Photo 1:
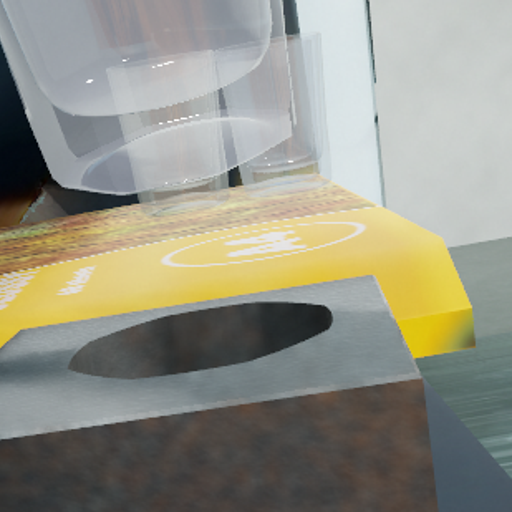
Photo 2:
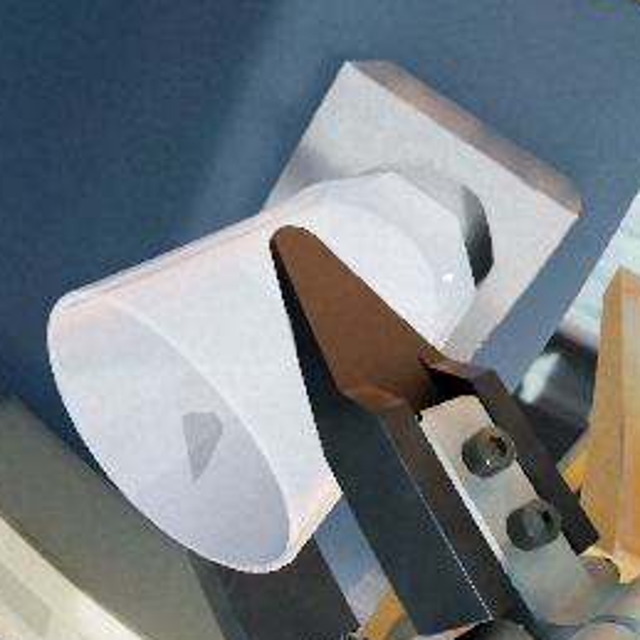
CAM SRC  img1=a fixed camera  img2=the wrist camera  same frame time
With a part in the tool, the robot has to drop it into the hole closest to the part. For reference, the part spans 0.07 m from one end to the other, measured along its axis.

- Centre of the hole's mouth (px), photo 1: [201, 336]
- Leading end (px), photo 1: [179, 152]
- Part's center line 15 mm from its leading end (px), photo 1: [156, 62]
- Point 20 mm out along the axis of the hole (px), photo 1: [179, 219]
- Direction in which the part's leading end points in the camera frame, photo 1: [0.22, 0.84, 0.50]
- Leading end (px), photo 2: [388, 257]
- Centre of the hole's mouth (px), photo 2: [408, 244]
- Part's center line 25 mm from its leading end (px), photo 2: [325, 311]
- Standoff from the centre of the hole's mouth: 30.1 mm
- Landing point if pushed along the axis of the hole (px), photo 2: [427, 223]
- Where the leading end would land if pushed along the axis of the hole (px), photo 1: [211, 324]
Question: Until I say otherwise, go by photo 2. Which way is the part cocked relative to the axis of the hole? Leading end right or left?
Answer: Right
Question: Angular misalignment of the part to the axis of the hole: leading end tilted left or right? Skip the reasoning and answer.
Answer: Right
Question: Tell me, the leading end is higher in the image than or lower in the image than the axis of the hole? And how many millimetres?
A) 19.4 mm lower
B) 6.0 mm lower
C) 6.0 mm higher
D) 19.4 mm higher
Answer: C
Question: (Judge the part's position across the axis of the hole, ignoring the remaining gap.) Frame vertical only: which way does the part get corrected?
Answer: Toward the bottom
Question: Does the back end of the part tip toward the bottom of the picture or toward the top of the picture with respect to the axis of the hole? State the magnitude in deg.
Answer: 10° down
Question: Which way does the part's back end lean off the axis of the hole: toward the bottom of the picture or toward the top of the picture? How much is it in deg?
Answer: 10° down
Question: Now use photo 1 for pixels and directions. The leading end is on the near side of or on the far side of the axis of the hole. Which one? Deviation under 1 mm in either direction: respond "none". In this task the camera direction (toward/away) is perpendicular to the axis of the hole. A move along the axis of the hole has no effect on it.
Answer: Far side
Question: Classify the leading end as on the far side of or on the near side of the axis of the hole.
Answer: Far side
